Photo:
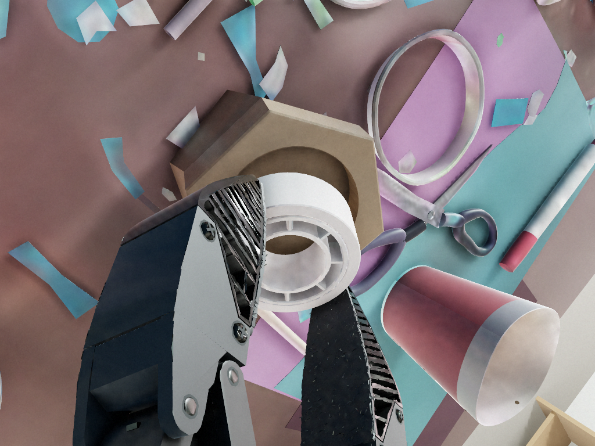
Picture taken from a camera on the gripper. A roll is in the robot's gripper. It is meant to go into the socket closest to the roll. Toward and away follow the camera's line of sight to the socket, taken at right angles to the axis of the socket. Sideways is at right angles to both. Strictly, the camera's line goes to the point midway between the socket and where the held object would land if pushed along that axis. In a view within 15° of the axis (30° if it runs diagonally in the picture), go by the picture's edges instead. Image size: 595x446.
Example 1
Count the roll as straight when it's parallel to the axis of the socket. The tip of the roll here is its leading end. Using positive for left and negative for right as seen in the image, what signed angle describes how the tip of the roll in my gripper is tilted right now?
-11°

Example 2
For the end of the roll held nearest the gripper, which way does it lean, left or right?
left

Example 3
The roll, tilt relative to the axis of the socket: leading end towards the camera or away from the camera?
towards

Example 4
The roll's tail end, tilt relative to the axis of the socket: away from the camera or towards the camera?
away

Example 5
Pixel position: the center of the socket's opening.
[292, 212]

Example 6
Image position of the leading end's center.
[286, 228]

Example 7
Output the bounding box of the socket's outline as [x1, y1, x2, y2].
[222, 146, 358, 270]

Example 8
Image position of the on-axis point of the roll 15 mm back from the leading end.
[288, 254]

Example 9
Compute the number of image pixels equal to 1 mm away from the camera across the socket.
2.1

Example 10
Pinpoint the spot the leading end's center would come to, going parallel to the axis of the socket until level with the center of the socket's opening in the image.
[280, 214]
